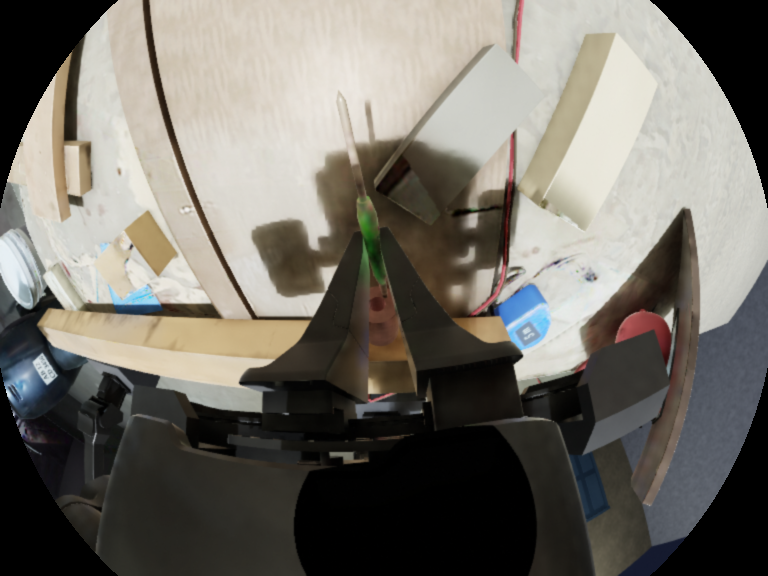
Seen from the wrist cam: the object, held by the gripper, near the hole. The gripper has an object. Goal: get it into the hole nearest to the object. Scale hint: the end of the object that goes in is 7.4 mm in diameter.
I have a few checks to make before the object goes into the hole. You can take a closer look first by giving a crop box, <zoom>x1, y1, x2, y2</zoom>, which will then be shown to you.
<zoom>350, 250, 450, 350</zoom>
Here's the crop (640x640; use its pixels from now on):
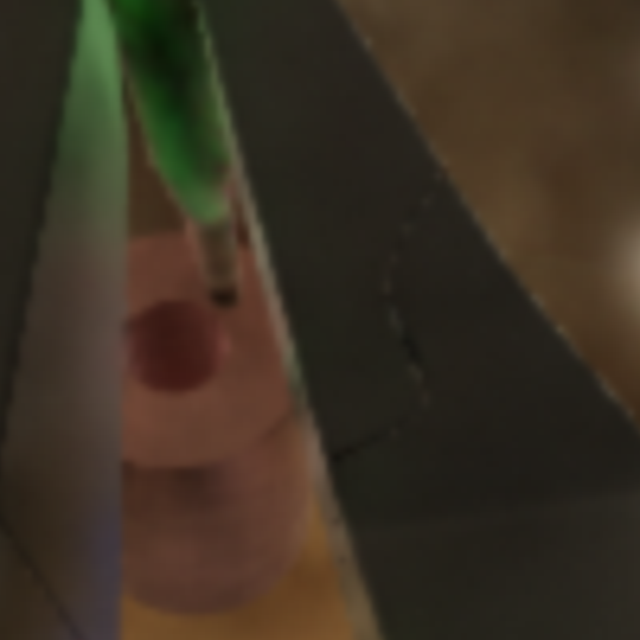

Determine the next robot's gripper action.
Tilt the object's tail end 4° right, pivoting on its leading end. Shift the object 5.2 mm left. Then push it straight in.
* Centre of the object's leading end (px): (225,294)
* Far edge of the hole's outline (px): (170,299)
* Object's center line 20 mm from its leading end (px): (196,166)
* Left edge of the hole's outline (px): (120,351)
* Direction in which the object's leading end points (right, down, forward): [0.12, 0.55, 0.83]
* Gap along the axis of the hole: 8.6 mm
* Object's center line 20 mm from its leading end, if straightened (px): (215,167)
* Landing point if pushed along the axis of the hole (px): (229,341)
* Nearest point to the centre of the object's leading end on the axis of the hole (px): (168,299)
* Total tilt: 5°
